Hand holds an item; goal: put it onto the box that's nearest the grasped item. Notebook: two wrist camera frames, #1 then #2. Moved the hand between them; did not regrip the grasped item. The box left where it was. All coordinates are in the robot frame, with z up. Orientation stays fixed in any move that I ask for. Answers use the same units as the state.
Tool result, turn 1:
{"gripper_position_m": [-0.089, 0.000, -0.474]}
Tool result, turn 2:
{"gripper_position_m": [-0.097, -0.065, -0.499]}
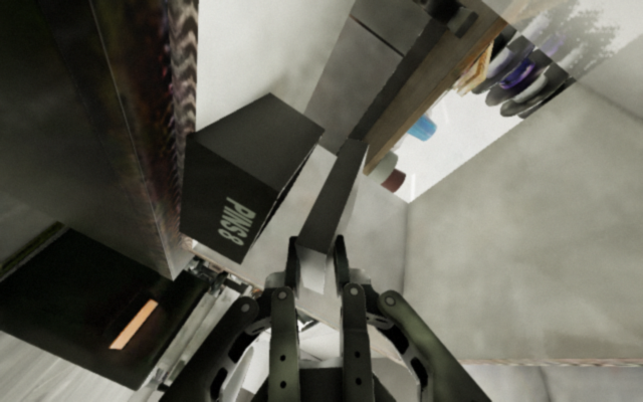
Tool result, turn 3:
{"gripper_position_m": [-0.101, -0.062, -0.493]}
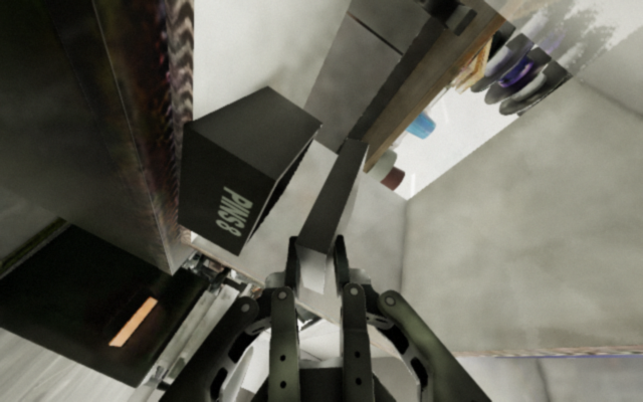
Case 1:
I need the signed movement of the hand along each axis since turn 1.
[-0.012, -0.062, -0.019]
